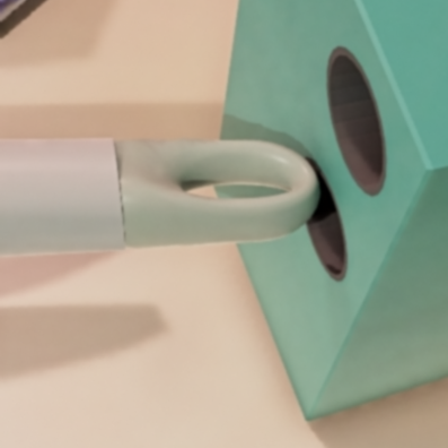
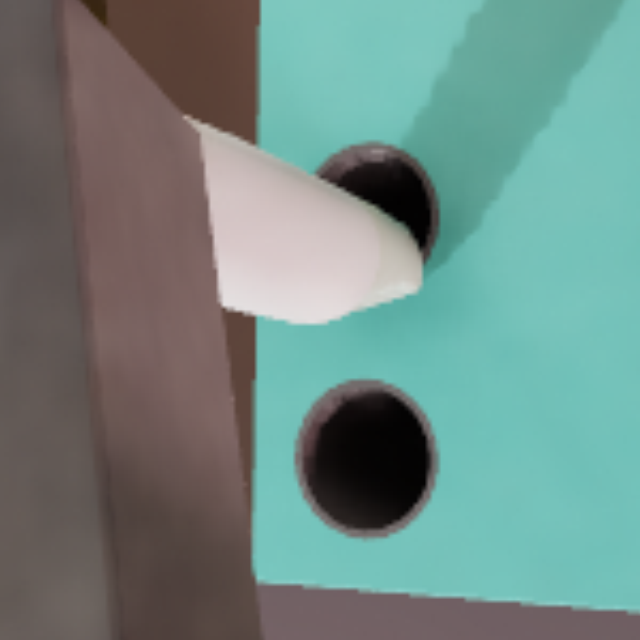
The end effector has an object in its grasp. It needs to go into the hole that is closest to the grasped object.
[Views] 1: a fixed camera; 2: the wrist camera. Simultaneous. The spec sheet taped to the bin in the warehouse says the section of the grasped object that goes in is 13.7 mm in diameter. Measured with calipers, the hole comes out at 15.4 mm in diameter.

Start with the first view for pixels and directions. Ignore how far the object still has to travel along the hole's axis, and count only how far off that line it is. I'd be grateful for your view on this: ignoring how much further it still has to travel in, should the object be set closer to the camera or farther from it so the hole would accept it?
farther
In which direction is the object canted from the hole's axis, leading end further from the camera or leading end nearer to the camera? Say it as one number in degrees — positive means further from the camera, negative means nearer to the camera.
-5
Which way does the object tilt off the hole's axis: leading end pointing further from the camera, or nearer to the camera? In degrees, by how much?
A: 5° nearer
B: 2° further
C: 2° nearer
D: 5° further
A
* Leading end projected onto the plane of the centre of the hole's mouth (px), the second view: (380,277)
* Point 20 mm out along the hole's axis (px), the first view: (176,255)
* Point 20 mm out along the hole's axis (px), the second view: (273,201)
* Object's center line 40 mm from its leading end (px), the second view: (259,237)
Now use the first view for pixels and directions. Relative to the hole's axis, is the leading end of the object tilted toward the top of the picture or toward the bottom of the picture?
Down
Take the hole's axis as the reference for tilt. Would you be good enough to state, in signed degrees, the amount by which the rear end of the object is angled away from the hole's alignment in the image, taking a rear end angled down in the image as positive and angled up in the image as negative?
-11°
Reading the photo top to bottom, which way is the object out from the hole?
Toward the top
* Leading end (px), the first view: (319,188)
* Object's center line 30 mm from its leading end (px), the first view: (72,196)
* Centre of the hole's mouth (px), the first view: (322,220)
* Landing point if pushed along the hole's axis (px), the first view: (324,187)
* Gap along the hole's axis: 1 mm
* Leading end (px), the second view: (377,276)
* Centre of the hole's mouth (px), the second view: (366,220)
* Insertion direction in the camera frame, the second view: [0.60, 0.08, 0.80]
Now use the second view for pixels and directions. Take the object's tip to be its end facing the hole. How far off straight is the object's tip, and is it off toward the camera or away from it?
12°, away from the camera
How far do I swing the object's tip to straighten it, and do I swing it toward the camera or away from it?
12°, toward the camera
